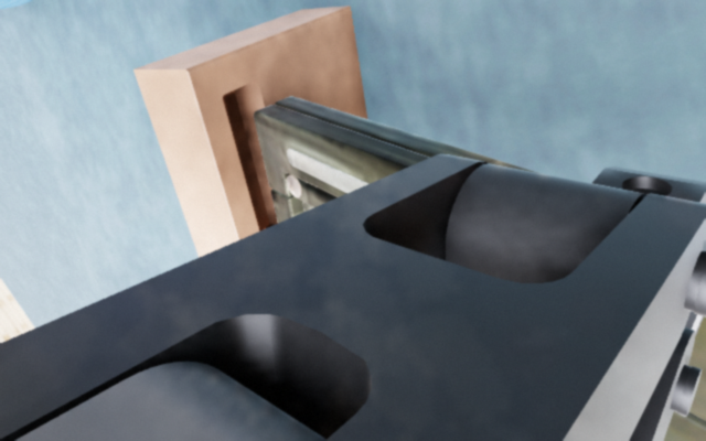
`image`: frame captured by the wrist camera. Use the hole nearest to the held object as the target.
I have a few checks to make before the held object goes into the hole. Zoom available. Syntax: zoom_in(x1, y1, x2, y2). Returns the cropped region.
zoom_in(140, 20, 470, 350)
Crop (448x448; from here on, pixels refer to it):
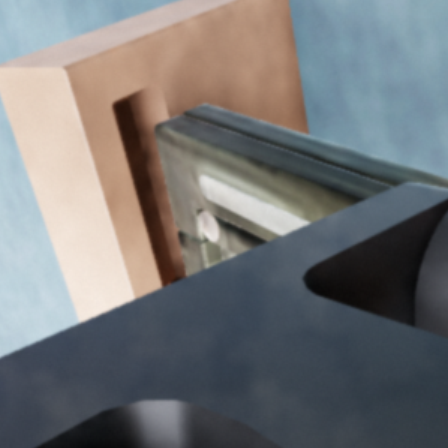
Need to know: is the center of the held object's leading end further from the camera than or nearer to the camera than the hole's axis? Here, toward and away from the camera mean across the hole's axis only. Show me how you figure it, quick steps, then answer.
Leading end at (200, 217), hole at (165, 203)
Gap along the axis ≈ 5.3 mm
Pushed straight in, it lands at (184, 214)
Its miss has a component of 20.7 px further from the camera
Scale that way ≈ 2.69 px/mm
Offset = 20.7 / 2.69 = 7.7 mm
Answer: Further
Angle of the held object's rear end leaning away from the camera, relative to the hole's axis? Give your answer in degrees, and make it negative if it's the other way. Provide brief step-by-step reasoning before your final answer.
If it were straight, the held object would be seen about 50° from end-on
It's seen about 38° from end-on
Its rear end leans 50 - 38 = 12° nearer to the camera, so its leading end points further from the camera
Answer: -12
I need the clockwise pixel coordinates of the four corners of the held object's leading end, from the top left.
(150, 122), (205, 101), (242, 294), (195, 320)
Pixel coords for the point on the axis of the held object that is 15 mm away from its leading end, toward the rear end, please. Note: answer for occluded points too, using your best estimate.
(235, 234)
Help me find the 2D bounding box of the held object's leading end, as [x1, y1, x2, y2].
[150, 101, 242, 320]
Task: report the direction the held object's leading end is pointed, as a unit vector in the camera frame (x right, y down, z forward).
[-0.64, -0.33, 0.69]
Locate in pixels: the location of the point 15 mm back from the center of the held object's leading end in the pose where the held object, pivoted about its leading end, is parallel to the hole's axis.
(248, 223)
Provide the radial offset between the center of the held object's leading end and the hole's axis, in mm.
8.0 mm
